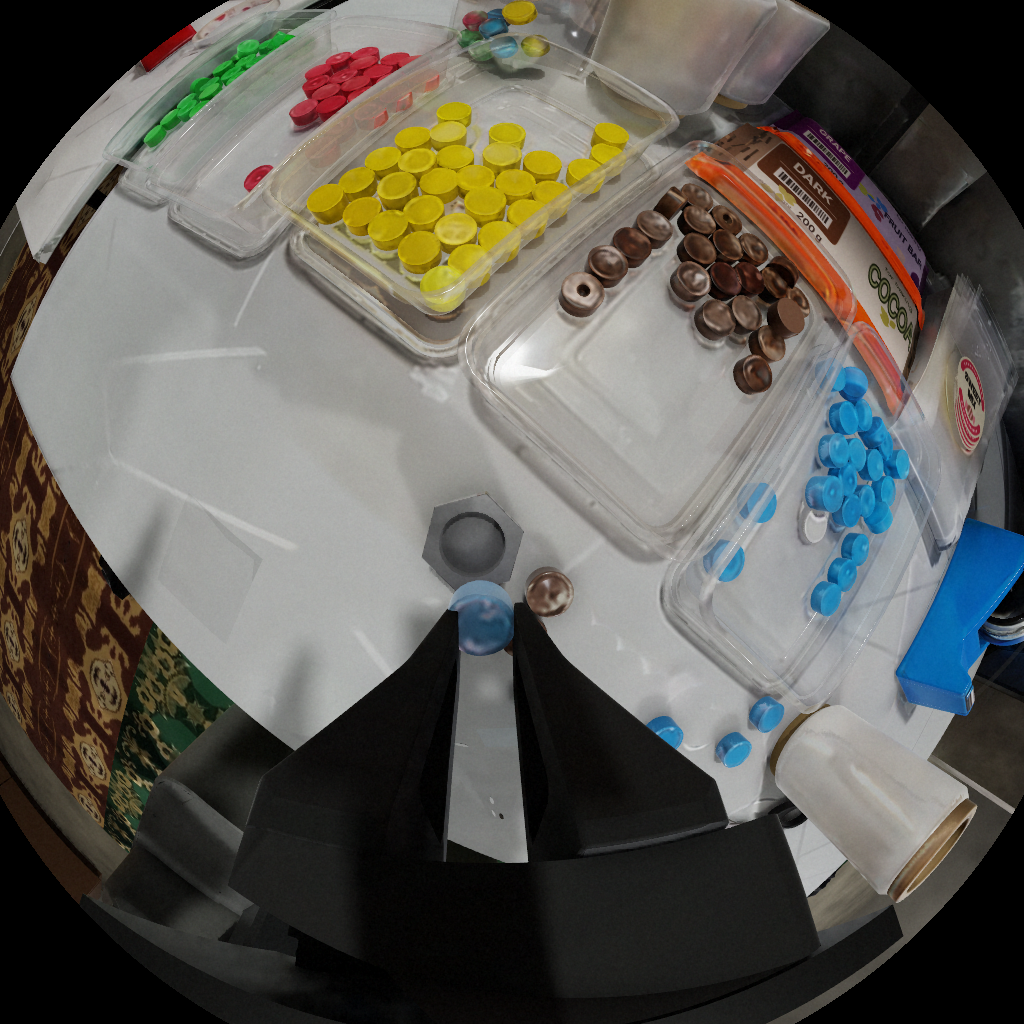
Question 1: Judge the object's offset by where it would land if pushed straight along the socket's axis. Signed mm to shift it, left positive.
3.2 mm
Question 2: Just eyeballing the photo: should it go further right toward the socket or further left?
It should go further left.
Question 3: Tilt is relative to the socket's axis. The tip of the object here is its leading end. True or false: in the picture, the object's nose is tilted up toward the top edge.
True
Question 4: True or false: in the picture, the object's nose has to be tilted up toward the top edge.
False
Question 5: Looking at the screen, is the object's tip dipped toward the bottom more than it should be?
No
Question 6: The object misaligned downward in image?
Yes
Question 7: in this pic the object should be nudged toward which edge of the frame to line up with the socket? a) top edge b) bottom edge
a
